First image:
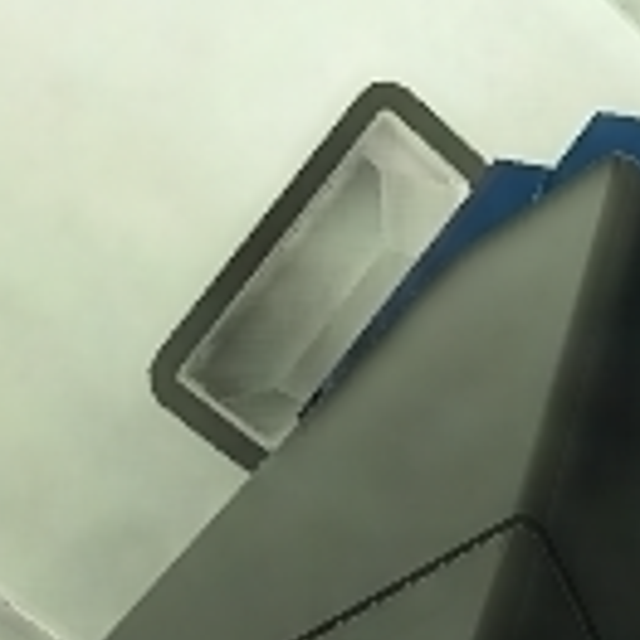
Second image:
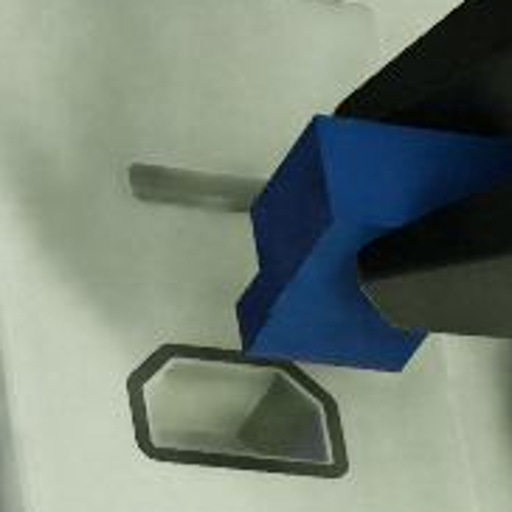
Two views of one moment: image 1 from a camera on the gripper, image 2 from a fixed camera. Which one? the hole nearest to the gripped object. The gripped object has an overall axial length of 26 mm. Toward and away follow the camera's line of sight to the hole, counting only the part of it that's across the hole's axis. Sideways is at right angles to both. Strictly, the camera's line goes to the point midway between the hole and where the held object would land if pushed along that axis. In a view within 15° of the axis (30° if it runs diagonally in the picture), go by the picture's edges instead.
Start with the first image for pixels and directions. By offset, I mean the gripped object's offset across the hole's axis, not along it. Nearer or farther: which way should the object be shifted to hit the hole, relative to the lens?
Farther
